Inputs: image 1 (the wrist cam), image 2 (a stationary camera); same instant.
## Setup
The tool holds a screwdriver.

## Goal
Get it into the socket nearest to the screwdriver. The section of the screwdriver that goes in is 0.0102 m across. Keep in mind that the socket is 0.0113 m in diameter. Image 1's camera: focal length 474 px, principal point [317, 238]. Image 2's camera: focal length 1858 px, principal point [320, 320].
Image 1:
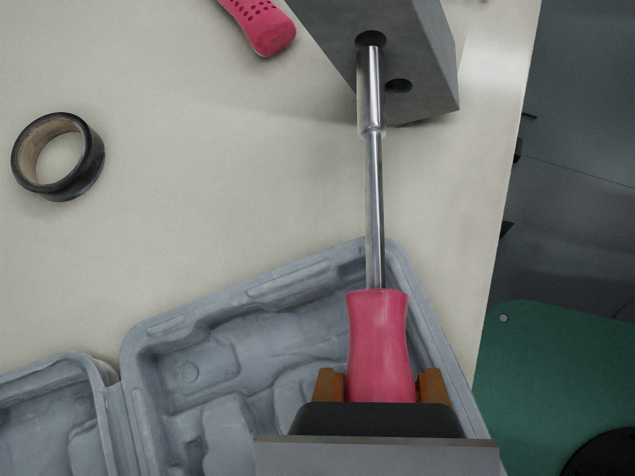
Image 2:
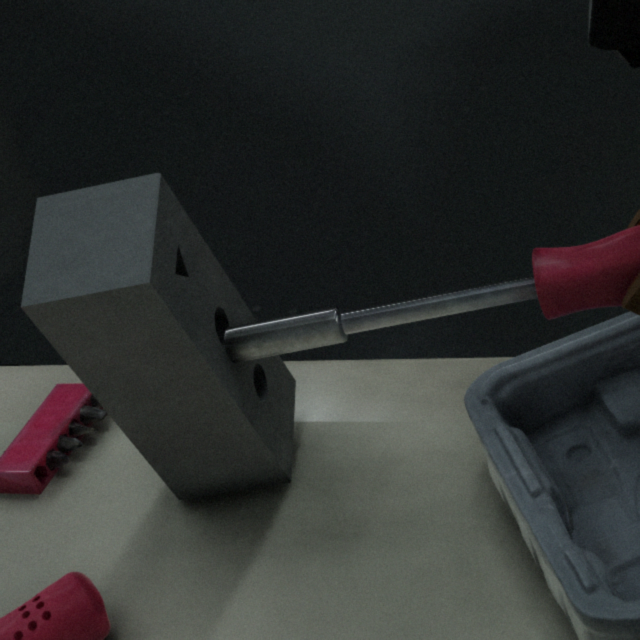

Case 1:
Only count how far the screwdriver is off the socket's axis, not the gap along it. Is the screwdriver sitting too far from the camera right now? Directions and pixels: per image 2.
Yes
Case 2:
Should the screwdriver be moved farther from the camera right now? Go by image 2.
No
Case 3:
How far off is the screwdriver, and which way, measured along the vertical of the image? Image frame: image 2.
5.6 mm toward the bottom
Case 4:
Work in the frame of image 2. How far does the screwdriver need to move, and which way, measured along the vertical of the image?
5.6 mm toward the top
